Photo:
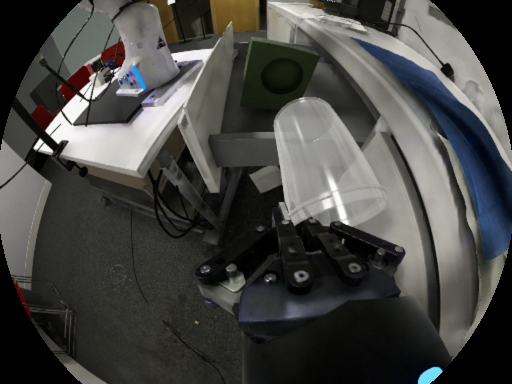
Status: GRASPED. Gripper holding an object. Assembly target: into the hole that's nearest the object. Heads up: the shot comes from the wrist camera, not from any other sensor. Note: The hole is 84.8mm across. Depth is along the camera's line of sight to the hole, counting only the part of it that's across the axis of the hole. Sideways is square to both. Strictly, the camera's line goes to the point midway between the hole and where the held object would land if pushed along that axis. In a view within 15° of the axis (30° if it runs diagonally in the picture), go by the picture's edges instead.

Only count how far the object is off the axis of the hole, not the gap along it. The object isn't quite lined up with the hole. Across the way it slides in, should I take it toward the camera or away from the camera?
away
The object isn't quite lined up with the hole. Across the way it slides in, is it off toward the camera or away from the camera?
toward
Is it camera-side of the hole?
Yes.
